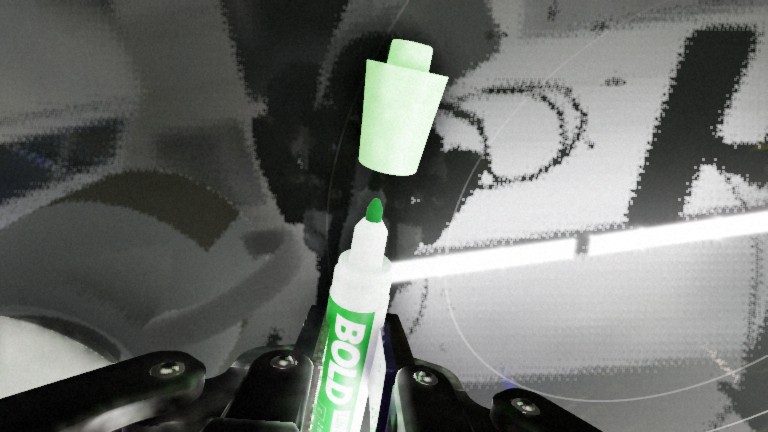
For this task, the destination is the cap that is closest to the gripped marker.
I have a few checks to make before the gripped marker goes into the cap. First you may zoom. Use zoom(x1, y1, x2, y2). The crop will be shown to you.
zoom(300, 110, 490, 300)
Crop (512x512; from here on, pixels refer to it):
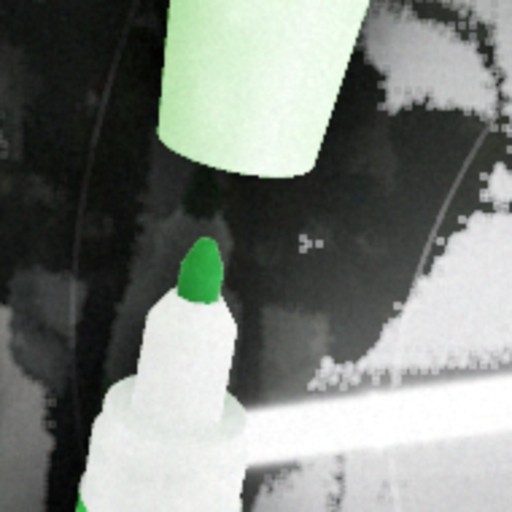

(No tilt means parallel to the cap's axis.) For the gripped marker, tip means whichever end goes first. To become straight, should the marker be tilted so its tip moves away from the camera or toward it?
It should be tilted so its tip moves toward the camera.

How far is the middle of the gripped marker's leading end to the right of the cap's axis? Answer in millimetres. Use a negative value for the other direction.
-1

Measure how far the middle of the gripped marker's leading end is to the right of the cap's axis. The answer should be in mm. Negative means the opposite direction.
-1

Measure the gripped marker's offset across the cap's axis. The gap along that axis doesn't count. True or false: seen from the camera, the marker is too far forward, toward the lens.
True

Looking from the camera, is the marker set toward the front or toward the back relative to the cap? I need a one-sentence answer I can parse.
It is set toward the front.

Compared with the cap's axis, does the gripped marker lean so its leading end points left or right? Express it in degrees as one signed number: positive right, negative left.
-1

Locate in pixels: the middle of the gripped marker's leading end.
(207, 239)

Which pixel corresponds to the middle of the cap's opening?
(236, 147)

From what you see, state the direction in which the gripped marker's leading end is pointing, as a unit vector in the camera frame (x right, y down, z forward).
[0.18, -0.91, -0.36]

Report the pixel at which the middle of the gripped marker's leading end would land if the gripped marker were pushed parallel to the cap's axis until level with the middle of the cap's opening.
(225, 151)
